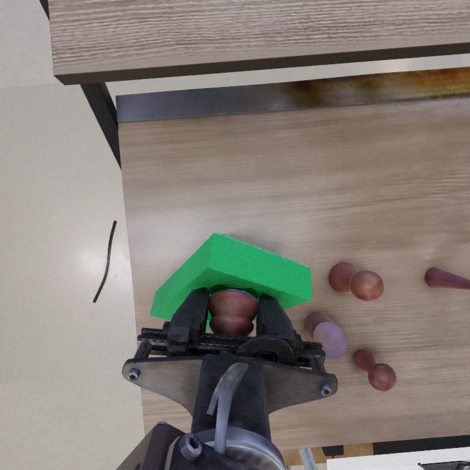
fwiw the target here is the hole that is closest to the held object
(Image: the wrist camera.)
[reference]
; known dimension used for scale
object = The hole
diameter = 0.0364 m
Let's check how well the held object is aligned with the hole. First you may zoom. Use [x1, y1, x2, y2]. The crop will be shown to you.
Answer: [190, 260, 290, 360]
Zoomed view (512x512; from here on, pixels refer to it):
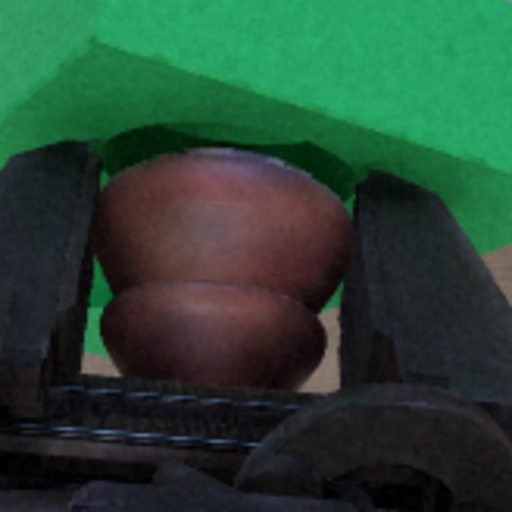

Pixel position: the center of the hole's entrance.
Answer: (227, 173)

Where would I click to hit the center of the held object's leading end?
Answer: (225, 194)

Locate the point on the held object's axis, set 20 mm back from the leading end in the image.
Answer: (212, 343)

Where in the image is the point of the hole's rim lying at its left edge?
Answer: (98, 158)

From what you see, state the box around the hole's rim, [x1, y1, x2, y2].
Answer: [98, 121, 357, 218]

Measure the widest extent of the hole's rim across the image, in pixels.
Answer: 261 px

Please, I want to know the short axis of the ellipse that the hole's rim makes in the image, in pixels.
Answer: 92 px

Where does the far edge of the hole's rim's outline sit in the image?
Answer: (222, 215)

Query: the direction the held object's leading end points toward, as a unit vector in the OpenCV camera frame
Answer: [0.08, -0.79, 0.61]

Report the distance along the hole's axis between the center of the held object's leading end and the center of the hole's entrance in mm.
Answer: 5.9 mm

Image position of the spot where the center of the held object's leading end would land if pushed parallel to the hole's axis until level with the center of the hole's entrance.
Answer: (230, 152)

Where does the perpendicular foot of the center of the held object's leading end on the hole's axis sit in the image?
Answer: (223, 214)

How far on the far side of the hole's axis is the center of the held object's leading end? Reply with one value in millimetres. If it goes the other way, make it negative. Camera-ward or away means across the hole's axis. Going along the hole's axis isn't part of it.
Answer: -8.3

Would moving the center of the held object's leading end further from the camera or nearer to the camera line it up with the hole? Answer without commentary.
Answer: further

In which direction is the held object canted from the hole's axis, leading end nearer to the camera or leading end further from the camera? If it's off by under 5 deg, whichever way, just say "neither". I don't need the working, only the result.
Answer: further

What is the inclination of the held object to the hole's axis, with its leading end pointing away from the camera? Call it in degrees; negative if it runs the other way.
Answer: 6
